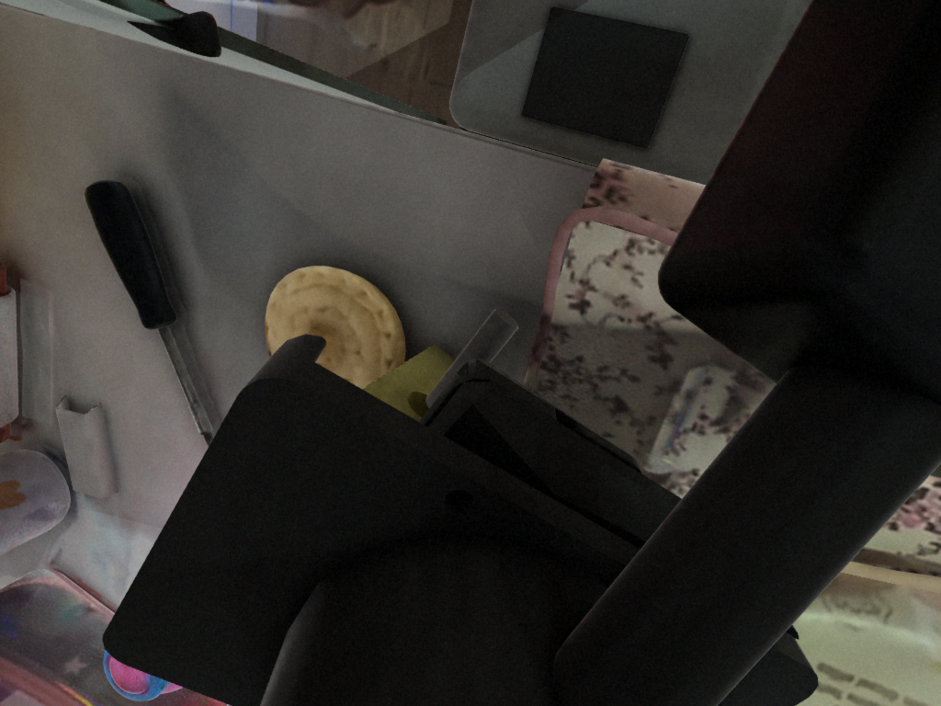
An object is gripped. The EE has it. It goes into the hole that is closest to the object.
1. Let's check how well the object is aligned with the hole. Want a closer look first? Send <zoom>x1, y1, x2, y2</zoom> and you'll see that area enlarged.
<zoom>350, 340, 500, 490</zoom>
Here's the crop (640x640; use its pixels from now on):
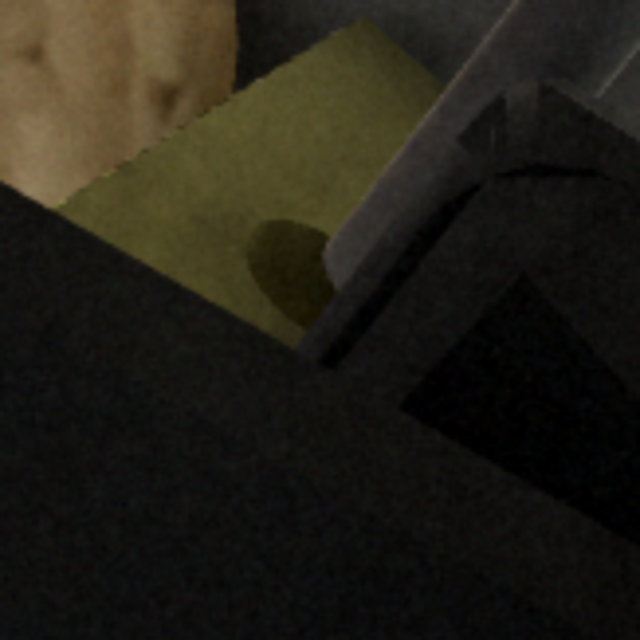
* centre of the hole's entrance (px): (317, 281)
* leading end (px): (363, 292)
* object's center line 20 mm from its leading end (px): (493, 128)
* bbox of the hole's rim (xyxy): [245, 219, 387, 344]
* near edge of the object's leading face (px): (344, 317)
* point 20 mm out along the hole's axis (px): (438, 129)
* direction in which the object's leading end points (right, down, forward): [-0.57, 0.72, 0.40]
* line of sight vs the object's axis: 59 degrees
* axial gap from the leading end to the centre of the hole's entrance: 7 mm
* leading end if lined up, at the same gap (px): (360, 227)
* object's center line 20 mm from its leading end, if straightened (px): (495, 132)
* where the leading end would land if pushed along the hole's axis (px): (319, 347)
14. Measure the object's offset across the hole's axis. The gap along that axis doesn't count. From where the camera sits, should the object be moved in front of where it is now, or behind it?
behind
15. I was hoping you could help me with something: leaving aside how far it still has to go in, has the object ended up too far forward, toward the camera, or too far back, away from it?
forward
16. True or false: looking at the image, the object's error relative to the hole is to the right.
True
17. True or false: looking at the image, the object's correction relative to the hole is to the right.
False
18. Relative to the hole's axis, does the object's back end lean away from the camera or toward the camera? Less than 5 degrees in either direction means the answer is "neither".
neither
